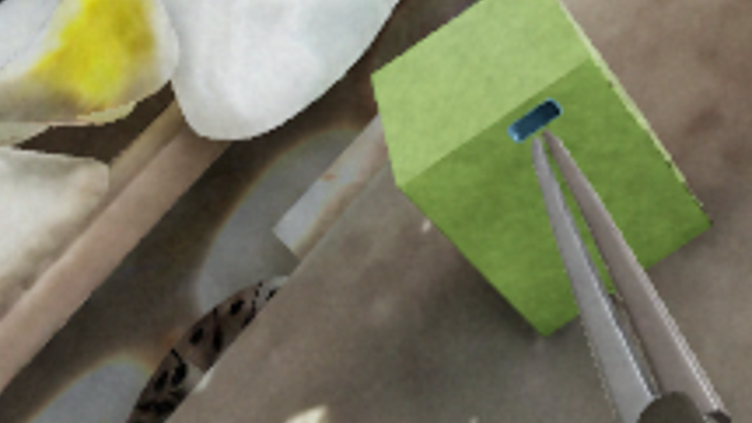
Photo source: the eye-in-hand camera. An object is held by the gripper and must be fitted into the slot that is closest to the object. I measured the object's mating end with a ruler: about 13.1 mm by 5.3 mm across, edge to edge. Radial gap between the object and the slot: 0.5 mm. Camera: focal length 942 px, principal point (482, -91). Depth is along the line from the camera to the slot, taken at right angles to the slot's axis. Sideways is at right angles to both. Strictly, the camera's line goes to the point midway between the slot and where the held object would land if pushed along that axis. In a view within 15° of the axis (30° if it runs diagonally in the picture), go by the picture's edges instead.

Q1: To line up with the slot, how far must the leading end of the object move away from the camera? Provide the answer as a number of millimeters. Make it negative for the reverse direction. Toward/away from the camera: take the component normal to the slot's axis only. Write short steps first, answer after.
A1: Leading end at (540, 137), slot at (534, 120)
Gap along the axis ≈ 9.2 mm
Pushed straight in, it lands at (530, 115)
Its miss has a component of 6.2 px nearer to the camera
Scale that way ≈ 3.0 px/mm
Offset = 6.2 / 3.0 = 2.1 mm
Final answer: 2.1
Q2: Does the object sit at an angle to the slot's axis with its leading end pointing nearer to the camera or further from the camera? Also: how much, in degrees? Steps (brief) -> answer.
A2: If it were straight, the object would be seen about 41° from end-on
It's seen about 46° from end-on
Its back end leans 46 - 41 = 5° further from the camera, so its leading end points nearer to the camera
Final answer: Nearer, 5°
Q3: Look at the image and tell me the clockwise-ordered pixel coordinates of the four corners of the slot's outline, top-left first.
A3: (506, 128), (550, 98), (562, 113), (518, 142)
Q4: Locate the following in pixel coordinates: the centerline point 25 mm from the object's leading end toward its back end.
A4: (574, 210)
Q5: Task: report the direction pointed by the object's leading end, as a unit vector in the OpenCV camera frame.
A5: [-0.26, -0.46, 0.85]
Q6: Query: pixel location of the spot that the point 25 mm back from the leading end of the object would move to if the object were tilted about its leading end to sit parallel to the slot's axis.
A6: (572, 204)
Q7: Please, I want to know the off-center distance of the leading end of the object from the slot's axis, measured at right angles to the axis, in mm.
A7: 2.1 mm
